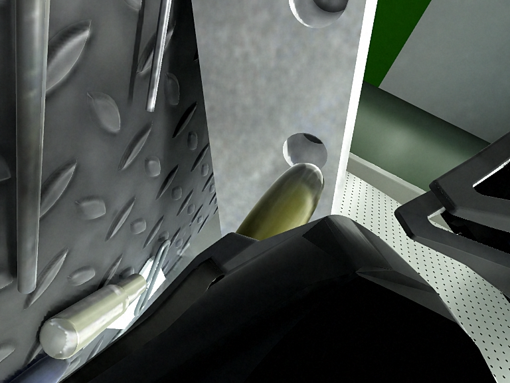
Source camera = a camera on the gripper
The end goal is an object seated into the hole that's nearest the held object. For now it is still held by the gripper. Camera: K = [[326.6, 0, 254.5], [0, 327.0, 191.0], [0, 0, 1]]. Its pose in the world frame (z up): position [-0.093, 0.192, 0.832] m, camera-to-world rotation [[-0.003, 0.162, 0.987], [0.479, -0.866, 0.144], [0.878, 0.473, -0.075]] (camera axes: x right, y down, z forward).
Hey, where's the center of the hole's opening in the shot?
(304, 153)
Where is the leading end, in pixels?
(310, 173)
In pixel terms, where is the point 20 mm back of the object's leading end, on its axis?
(288, 205)
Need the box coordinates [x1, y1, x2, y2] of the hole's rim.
[282, 132, 327, 172]
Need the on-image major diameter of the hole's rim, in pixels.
46
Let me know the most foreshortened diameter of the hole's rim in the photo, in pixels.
38
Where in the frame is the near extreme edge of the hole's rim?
(313, 135)
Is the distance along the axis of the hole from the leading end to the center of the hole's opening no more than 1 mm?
No
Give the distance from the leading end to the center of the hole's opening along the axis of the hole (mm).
13
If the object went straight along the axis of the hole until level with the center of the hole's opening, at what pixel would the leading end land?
(317, 157)
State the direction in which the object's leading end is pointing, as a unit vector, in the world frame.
[0.51, 0.85, 0.11]
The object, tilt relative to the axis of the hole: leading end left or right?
Right
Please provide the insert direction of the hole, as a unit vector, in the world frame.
[0.61, 0.79, 0.00]
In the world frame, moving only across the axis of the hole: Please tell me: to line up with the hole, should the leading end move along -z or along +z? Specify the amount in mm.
6 mm -z
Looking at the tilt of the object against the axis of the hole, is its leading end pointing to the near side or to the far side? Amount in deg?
6° to the near side
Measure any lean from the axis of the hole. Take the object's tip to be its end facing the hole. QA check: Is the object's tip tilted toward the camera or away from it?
The tip is tilted 6° toward the camera.
